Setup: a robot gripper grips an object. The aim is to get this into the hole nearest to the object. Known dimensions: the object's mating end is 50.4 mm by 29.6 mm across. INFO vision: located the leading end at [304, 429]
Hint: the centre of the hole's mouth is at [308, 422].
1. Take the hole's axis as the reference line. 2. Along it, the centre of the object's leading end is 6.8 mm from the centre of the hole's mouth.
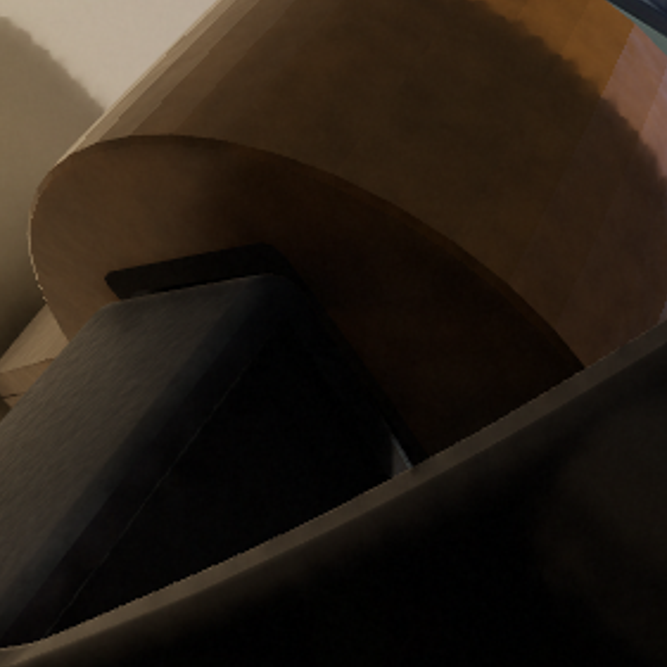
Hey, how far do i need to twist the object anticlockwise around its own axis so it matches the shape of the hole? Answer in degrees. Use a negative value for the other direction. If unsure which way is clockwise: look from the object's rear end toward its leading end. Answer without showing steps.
1
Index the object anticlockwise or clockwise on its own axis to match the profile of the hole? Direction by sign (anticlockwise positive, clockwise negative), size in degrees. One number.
1
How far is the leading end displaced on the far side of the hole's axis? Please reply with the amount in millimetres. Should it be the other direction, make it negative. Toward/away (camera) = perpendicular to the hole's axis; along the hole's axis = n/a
-12.1
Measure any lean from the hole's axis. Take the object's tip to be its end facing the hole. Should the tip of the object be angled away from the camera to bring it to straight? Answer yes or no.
no
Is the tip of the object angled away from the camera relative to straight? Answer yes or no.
yes
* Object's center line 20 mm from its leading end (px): [217, 557]
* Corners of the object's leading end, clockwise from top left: [121, 296], [293, 262], [476, 562], [309, 541]
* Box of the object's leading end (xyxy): [121, 262, 476, 562]
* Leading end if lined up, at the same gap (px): [283, 461]
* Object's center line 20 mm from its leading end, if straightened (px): [215, 562]
